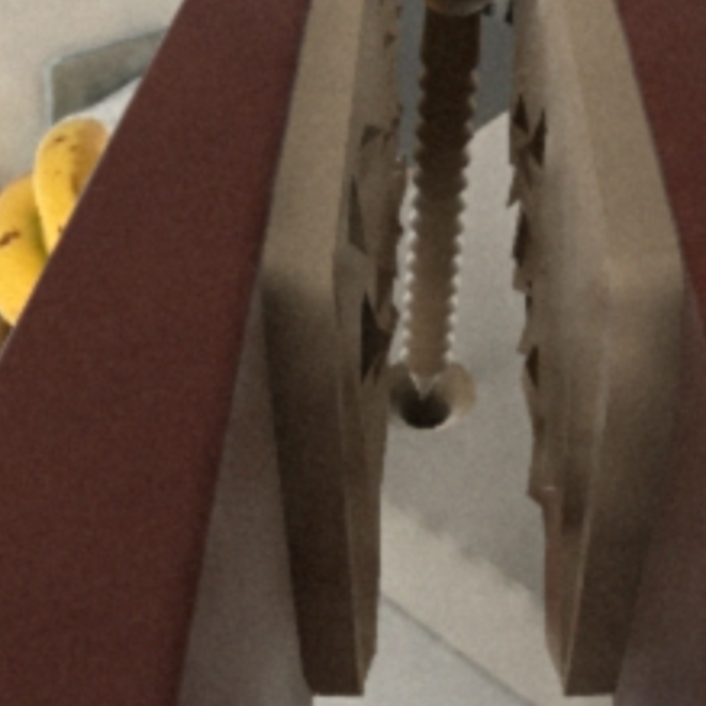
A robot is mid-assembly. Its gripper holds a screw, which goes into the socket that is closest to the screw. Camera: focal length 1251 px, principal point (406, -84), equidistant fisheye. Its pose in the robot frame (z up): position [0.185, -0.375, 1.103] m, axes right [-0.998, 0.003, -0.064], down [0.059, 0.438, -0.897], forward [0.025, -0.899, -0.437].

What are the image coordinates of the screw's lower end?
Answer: (422, 400)

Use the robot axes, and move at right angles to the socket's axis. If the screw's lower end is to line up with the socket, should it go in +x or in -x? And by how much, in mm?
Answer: 0.1 mm -x

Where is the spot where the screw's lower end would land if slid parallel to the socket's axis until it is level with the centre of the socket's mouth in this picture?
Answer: (423, 411)

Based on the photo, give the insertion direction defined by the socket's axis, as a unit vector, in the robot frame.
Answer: [0.00, 0.00, -1.00]

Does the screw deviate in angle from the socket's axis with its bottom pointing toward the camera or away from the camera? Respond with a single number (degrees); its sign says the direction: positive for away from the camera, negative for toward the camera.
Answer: 2

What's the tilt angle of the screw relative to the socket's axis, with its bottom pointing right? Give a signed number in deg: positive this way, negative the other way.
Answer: -6

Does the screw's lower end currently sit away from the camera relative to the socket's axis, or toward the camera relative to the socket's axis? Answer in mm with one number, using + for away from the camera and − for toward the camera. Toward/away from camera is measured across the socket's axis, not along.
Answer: -1.8

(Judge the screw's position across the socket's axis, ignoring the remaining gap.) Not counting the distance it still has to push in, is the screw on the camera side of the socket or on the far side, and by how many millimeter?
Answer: On the camera side, 1.8 mm.

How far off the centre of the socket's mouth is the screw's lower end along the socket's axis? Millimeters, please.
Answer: 1.2 mm

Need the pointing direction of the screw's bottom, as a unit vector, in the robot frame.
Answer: [0.11, -0.03, -0.99]

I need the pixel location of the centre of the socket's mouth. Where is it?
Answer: (423, 392)

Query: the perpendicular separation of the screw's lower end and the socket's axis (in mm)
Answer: 1.8
